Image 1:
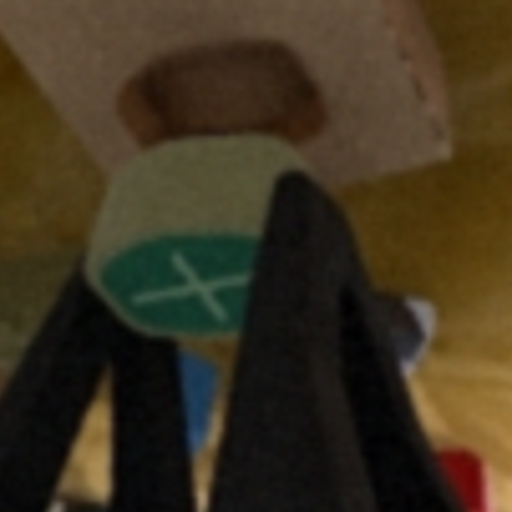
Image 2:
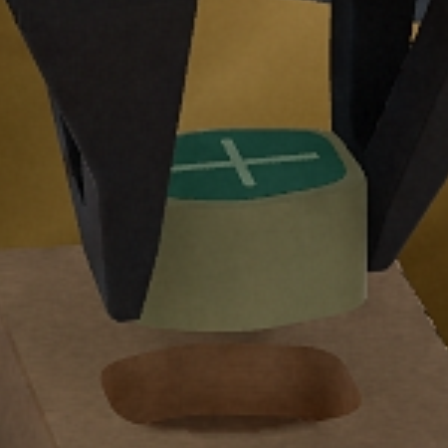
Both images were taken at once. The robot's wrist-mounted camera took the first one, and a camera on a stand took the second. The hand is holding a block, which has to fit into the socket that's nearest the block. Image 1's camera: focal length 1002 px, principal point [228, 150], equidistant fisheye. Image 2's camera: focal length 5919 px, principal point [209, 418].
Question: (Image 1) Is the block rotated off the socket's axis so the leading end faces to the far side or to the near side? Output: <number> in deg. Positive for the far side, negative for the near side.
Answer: -1
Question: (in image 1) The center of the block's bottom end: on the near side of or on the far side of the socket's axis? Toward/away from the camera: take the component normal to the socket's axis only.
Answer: far side
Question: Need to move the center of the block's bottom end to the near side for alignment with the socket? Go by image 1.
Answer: yes
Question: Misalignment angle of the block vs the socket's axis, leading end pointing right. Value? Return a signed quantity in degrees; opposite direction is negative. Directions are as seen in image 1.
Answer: 2
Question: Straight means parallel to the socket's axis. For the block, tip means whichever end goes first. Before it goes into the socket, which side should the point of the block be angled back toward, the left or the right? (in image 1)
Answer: It should be angled back toward the left.
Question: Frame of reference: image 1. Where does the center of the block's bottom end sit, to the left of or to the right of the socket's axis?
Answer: right
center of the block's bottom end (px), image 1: [215, 199]
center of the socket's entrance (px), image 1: [219, 110]
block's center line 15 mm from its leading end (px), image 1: [198, 280]
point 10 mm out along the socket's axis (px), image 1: [211, 155]
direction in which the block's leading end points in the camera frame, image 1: [0.14, -0.69, 0.71]
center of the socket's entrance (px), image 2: [229, 387]
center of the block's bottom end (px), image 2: [235, 287]
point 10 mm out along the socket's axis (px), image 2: [232, 312]
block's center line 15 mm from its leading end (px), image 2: [235, 172]
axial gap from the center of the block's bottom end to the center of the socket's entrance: 15.1 mm
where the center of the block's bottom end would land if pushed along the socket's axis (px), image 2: [231, 400]
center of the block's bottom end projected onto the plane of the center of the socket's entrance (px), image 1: [227, 128]
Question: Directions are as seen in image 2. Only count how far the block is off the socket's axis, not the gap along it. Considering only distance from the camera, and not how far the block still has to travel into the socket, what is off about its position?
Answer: It is too close to the camera
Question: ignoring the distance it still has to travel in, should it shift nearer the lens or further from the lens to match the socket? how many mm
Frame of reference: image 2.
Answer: further from the lens, 3.8 mm
